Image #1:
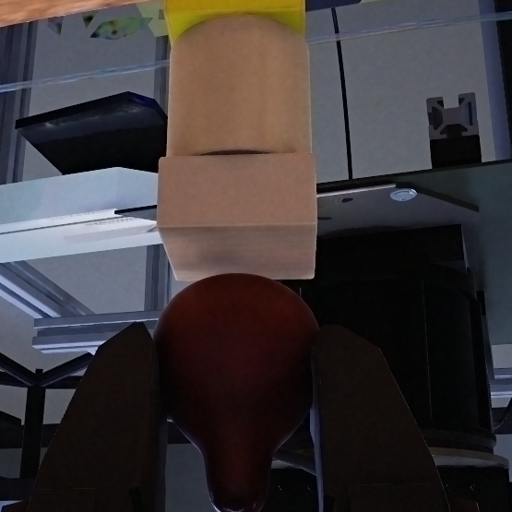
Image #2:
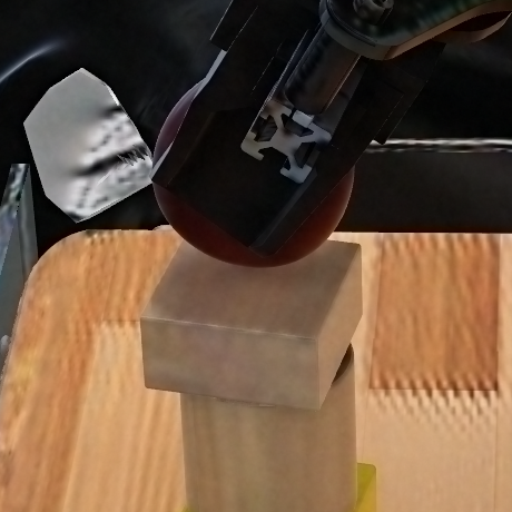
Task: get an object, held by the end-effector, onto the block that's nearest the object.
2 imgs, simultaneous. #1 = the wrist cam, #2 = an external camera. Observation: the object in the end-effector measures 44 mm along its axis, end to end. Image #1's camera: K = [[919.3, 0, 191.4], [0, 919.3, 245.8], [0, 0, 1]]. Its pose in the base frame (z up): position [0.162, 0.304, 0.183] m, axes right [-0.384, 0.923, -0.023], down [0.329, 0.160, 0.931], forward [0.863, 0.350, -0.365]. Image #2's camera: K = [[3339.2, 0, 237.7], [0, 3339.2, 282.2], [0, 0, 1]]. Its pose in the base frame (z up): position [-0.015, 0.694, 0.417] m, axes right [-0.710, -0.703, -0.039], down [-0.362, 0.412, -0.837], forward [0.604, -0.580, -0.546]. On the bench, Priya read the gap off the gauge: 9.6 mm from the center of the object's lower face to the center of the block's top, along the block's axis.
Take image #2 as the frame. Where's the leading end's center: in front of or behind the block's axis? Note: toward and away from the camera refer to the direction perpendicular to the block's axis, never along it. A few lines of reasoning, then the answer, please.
Image #2: leading end at [231, 223], block at [252, 277]
Image #1: leading end at [236, 307], block at [240, 255]
Let g be the gap along the axis, d the offset away from image #2's camera, and s the offset to the right in image #2
s ≈ -2.9 mm
In image #2 it looks 9.1 mm out along the axis: 0.84 g + 0.55 d = 9.1
In image #1 it looks -0.7 mm across the axis (right is positive): -0.93 d - 0.35 s = -0.7
Solving: g = 9.6 mm, d = 1.8 mm
Answer: behind

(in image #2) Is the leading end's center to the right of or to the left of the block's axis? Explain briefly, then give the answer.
Leading end at [231, 223], block at [252, 277]
Gap along the axis ≈ 9.6 mm
Pushed straight on, it lands at [234, 272]
Its miss has a component of 17.6 px to the left
Scale that way ≈ 6.11 px/mm
Offset = 17.6 / 6.11 = 2.9 mm
Answer: left

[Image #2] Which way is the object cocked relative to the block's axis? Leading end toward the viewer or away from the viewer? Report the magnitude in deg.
away, 8°

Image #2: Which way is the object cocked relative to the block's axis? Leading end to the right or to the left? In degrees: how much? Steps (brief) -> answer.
Leading end at [231, 223]
10 mm back along its center line: [250, 177]
If it were straight, that would be at [229, 170]
The difference has a component of 20.5 px to the right
At about 6.22 px/mm, that's 20.5 / 6.22 = 3.3 mm
Its rear end leans asin(3.3 / 10) = 19° that way, so its leading end points to the left
Answer: left, 19°
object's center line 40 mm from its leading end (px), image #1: [238, 496]
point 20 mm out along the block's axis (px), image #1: [239, 355]
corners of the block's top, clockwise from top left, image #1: [154, 227], [318, 224], [315, 280], [174, 281]
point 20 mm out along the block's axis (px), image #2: [247, 173]
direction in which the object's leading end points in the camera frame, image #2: [-0.30, 0.72, 0.63]
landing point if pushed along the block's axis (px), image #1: [236, 261]

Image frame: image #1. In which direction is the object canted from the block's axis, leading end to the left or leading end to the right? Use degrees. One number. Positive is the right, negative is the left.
-1
